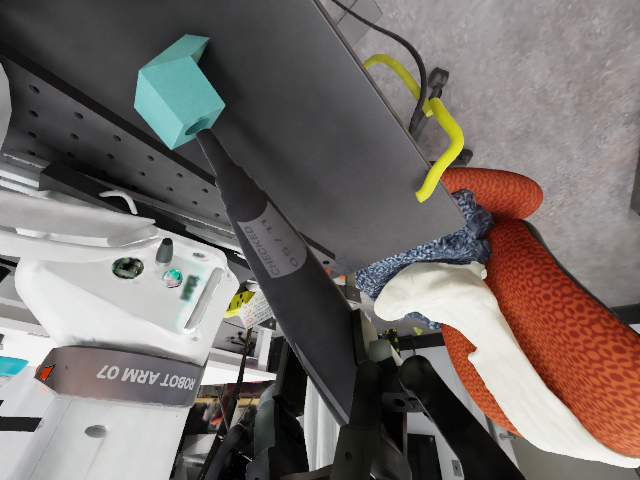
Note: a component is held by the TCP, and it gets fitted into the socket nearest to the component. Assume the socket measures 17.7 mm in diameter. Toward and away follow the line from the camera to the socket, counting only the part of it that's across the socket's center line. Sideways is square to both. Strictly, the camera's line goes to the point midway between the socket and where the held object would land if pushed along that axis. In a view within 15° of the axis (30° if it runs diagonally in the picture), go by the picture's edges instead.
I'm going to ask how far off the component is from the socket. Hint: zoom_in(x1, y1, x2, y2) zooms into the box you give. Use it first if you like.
zoom_in(160, 90, 260, 190)
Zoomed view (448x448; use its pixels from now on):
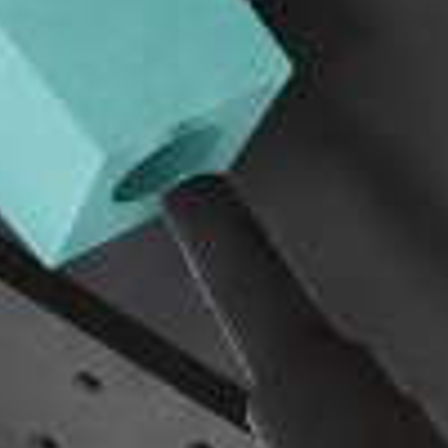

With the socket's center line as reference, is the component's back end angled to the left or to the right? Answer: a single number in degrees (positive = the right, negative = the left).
-7

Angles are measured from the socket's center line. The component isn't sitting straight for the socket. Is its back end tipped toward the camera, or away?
Toward

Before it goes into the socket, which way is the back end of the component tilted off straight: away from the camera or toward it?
The back end is tilted 17° toward the camera.

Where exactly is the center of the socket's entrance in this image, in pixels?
(168, 164)

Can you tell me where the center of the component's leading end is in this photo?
(197, 196)

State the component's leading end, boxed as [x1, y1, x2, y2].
[160, 171, 233, 219]

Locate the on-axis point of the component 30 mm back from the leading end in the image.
(315, 390)

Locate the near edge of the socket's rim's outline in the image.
(156, 149)

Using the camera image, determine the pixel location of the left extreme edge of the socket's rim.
(112, 202)

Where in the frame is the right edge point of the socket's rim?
(223, 127)

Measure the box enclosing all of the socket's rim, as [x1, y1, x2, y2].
[111, 124, 223, 203]

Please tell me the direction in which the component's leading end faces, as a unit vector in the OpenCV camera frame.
[-0.51, -0.86, -0.06]

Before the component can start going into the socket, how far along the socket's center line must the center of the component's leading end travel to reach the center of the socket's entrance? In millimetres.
5 mm

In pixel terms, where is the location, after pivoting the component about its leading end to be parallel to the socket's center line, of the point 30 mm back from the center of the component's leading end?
(345, 385)

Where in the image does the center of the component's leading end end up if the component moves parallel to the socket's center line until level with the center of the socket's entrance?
(171, 163)
